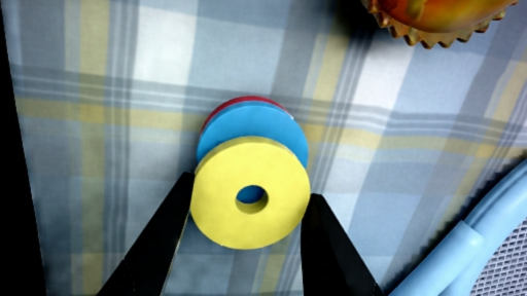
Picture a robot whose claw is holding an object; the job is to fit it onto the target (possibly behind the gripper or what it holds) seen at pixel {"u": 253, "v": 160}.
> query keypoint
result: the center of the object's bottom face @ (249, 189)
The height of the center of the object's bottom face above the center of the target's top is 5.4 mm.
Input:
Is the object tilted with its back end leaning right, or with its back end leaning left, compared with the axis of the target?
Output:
Right
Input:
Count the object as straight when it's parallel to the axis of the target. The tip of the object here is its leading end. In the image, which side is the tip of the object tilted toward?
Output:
Left
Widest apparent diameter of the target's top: 113 px
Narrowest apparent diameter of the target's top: 102 px
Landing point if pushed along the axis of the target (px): (248, 182)
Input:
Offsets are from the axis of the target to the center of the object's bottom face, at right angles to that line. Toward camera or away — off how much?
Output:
9.3 mm away from the camera.
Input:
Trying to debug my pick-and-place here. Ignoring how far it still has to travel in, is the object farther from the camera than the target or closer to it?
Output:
Farther
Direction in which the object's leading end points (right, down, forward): [-0.17, -0.35, 0.92]
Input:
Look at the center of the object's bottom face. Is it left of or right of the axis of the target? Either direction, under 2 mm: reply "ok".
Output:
Left
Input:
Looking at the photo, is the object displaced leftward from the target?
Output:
Yes
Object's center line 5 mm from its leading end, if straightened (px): (250, 196)
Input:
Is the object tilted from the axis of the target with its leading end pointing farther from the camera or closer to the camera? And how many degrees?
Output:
Farther, 2°
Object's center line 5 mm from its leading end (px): (251, 196)
